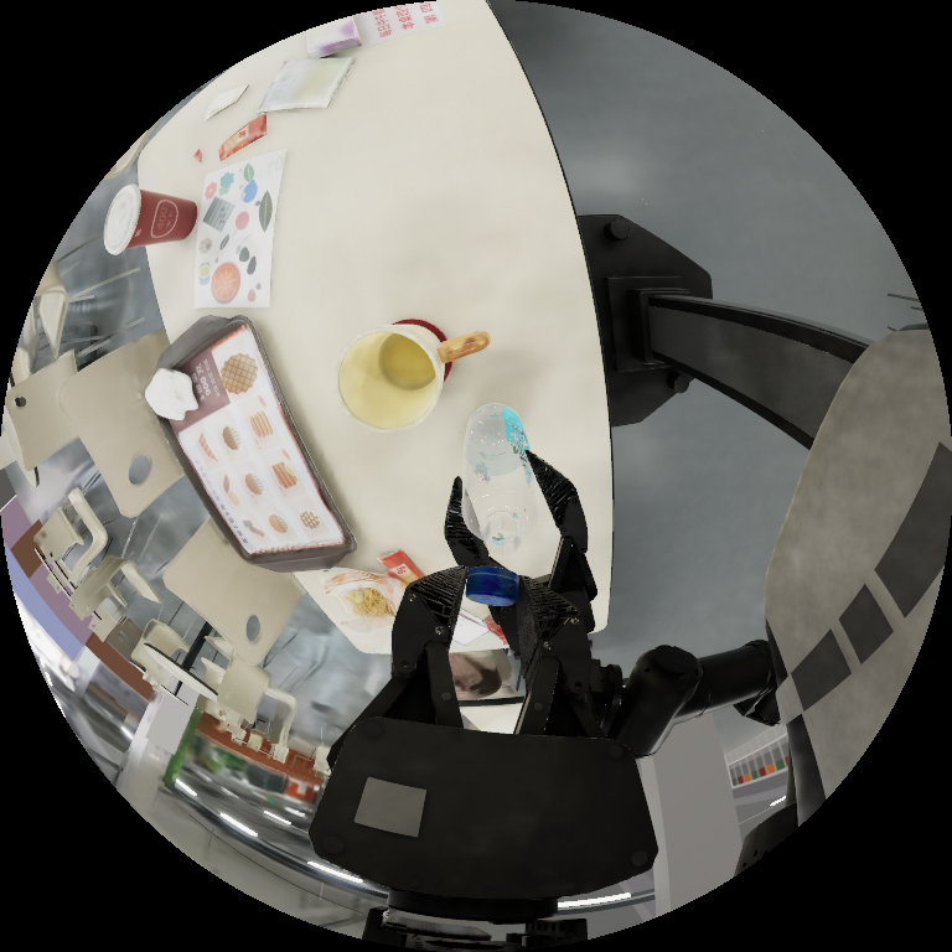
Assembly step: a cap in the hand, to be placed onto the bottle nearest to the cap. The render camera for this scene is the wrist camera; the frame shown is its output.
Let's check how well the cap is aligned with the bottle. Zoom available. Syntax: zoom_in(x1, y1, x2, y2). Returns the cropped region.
zoom_in(450, 500, 580, 630)
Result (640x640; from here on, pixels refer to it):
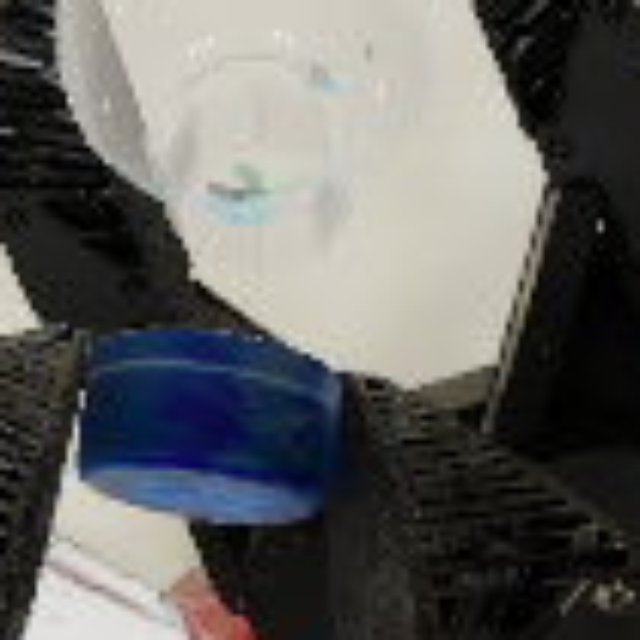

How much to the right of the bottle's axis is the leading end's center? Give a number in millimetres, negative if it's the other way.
-7

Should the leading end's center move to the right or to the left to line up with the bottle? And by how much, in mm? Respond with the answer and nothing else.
Right, 7 mm

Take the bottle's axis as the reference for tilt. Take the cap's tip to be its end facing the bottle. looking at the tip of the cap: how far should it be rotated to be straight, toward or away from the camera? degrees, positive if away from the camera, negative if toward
+24.5°

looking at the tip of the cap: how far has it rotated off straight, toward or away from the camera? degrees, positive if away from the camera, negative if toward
-24.5°

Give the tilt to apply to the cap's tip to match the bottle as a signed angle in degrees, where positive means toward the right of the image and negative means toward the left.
-9.7°

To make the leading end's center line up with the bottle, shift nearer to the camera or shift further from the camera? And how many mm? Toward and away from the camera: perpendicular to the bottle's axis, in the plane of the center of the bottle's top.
Further, 1 mm

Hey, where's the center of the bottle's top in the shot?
[260, 211]

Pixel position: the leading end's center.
[215, 368]

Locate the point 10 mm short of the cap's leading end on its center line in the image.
[204, 445]

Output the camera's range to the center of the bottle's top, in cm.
22.3 cm

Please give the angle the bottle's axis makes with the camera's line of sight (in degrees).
42.7°

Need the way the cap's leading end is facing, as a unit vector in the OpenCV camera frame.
[0.16, -0.82, 0.55]

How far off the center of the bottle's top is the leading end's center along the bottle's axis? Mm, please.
29 mm

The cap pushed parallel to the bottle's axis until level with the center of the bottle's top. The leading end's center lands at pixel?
[211, 210]
